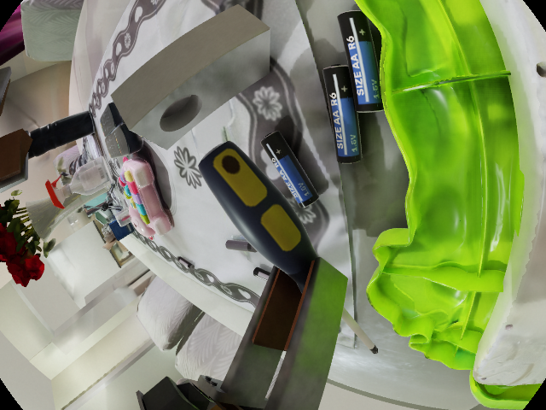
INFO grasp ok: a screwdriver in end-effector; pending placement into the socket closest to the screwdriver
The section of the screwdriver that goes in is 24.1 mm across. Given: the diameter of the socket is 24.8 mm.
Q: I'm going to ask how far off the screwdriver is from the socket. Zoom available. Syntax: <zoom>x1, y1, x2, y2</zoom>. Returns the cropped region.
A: <zoom>120, 70, 400, 350</zoom>
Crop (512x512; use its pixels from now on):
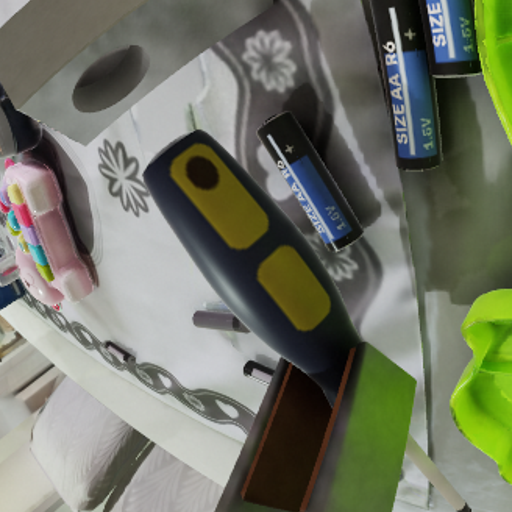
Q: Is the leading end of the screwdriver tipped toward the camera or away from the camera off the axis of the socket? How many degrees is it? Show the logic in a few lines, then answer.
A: If it were straight, the screwdriver would be seen about 70° from end-on
It's seen about 83° from end-on
Its tail end leans 83 - 70 = 13° away from the camera, so its leading end points toward the camera
Answer: 13 degrees toward
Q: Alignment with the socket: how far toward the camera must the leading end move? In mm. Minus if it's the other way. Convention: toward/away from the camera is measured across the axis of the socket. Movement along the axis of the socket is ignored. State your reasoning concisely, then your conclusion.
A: Leading end at x=167, y=147, socket at x=112, y=80
Gap along the axis ≈ 23.9 mm
Pushed straight in, it lands at x=122, y=88
Its miss has a component of 12.1 px away from the camera
Scale that way ≈ 1.78 px/mm
Offset = 12.1 / 1.78 = 6.8 mm
Answer: 6.8
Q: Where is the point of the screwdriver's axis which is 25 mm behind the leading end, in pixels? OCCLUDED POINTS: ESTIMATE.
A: x=224, y=219
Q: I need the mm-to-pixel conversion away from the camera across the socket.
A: 1.9
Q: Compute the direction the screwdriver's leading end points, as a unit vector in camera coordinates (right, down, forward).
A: [-0.60, -0.77, -0.24]
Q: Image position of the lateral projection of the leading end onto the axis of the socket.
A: x=159, y=142
